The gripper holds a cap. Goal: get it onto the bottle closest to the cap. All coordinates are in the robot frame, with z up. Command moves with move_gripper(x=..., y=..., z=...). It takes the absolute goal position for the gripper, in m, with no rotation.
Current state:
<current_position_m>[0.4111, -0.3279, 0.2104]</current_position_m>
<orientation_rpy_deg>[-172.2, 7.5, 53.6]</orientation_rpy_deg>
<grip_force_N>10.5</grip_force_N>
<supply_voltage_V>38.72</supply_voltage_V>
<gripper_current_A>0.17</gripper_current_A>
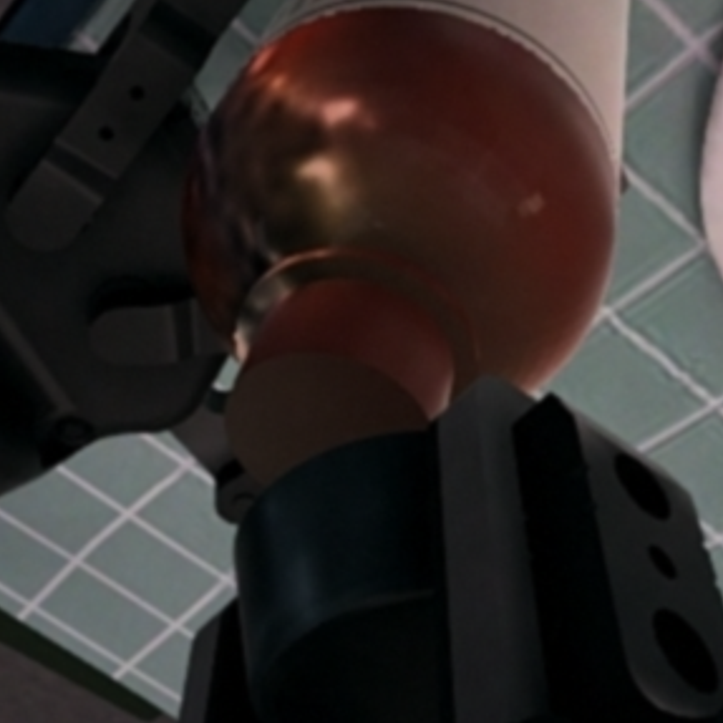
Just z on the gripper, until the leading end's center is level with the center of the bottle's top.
move_gripper(x=0.4111, y=-0.3279, z=0.1933)
